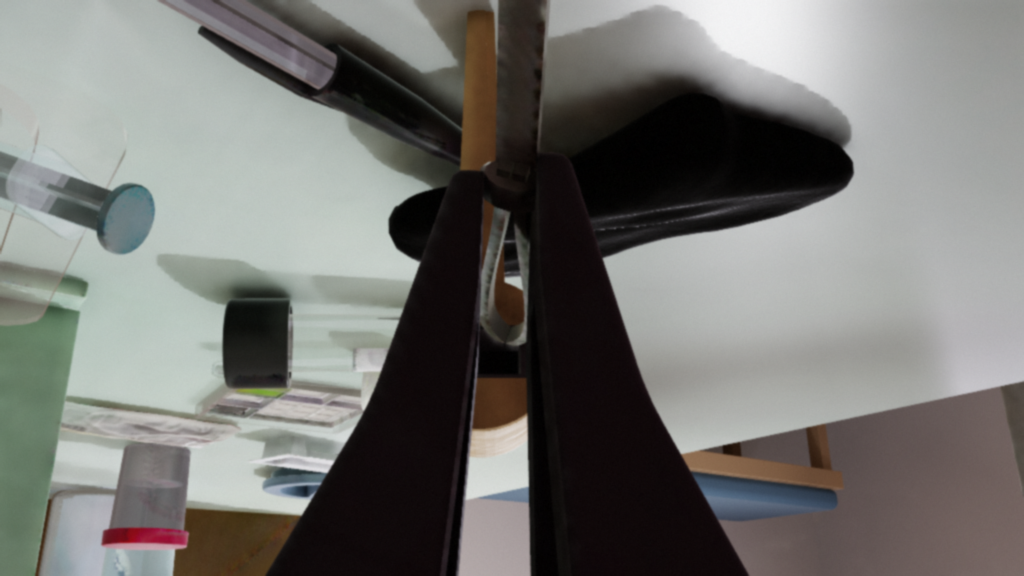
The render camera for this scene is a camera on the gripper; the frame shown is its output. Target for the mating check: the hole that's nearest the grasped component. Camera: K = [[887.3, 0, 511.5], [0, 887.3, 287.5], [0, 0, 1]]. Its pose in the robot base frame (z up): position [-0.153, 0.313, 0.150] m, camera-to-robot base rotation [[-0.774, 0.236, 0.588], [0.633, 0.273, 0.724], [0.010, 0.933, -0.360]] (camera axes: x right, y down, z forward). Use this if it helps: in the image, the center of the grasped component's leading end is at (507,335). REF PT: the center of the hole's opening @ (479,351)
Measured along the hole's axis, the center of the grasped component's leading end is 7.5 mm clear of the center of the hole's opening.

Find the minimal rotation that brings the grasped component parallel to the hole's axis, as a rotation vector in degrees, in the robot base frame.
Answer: [-6, 5, 0]
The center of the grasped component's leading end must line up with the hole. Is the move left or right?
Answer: Left
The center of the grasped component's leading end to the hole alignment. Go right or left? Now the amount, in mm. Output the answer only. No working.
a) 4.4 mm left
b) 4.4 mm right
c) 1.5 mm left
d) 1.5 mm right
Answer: a
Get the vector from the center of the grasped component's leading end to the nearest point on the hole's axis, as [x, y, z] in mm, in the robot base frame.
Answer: [3.4, -2.9, 0.3]
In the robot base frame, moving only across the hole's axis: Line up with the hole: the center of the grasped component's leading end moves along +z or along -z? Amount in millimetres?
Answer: +z, 0.3 mm
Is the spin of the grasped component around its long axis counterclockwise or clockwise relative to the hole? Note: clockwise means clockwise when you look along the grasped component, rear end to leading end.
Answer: Clockwise
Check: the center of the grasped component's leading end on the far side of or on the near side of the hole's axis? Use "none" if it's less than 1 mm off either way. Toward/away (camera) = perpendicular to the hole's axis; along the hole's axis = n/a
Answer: none
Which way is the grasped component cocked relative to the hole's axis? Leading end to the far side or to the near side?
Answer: Near side
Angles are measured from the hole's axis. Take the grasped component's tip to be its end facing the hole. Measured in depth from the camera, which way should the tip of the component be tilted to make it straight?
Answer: Away from the camera
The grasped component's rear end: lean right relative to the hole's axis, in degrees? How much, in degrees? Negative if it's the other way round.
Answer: 0
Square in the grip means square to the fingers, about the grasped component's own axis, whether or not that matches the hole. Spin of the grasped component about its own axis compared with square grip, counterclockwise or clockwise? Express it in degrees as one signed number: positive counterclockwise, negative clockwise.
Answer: -17
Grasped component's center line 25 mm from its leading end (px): (511,251)
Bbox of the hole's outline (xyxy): [438, 329, 520, 374]
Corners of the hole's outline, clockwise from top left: (439,329), (520,329), (520,373), (438,374)
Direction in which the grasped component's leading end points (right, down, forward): [-0.02, 0.48, 0.88]
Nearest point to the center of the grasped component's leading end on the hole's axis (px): (478,336)
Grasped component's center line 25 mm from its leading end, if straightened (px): (510,273)
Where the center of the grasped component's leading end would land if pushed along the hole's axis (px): (507,349)
